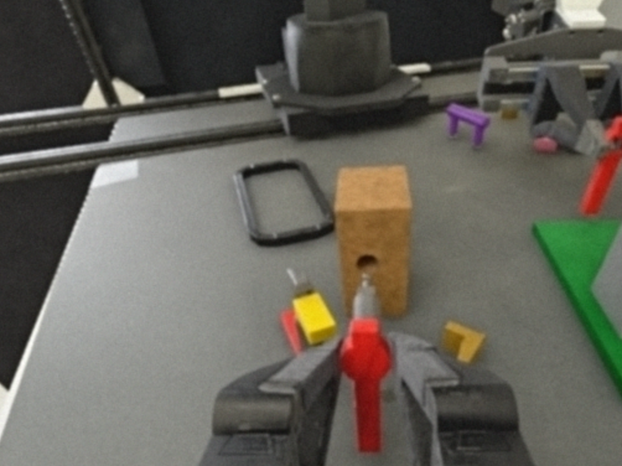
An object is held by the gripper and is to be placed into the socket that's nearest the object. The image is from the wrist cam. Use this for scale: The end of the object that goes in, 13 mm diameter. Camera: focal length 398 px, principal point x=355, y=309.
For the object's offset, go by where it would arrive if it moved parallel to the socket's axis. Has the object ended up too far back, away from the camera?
No
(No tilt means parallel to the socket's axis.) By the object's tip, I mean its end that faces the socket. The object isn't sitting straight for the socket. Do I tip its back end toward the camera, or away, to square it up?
Away
